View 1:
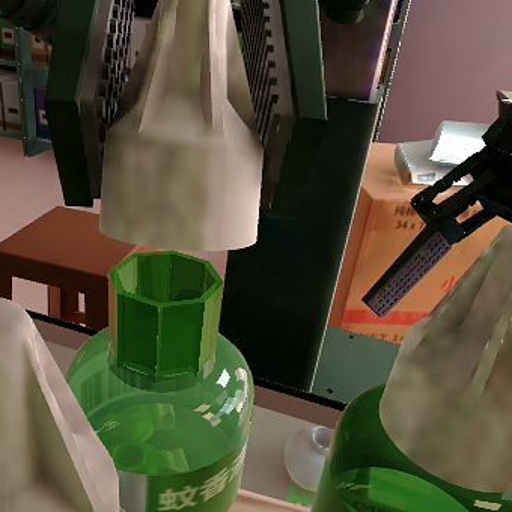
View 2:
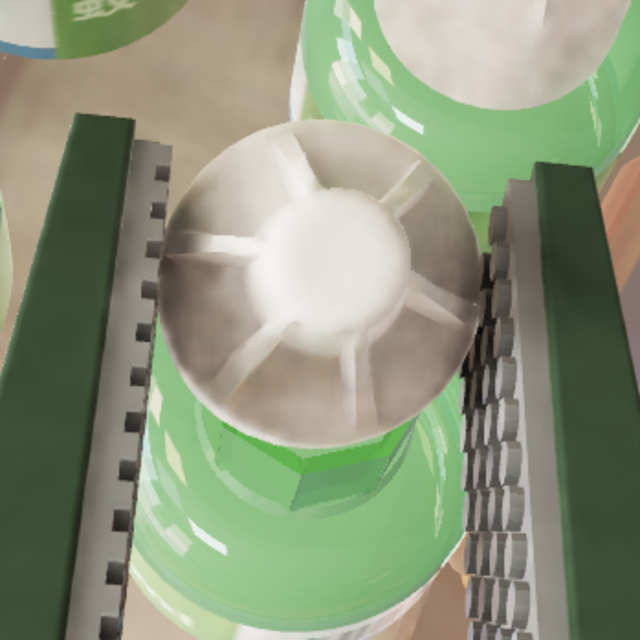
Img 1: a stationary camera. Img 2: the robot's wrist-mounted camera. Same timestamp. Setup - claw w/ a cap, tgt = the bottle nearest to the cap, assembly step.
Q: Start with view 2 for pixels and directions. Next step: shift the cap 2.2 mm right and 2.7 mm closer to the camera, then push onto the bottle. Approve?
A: Not yet. Tilt the cap's back end 13.9° farther from the camera, pivoting on its bottom. Then make that move, and slide it straight on.
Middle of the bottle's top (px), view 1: (166, 276)
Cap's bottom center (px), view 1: (178, 234)
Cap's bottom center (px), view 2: (313, 292)
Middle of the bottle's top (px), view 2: (320, 359)
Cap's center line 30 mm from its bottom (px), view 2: (331, 269)
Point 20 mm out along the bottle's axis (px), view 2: (339, 294)
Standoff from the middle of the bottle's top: 10.3 mm
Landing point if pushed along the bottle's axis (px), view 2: (304, 326)
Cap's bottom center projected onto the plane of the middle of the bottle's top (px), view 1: (175, 285)
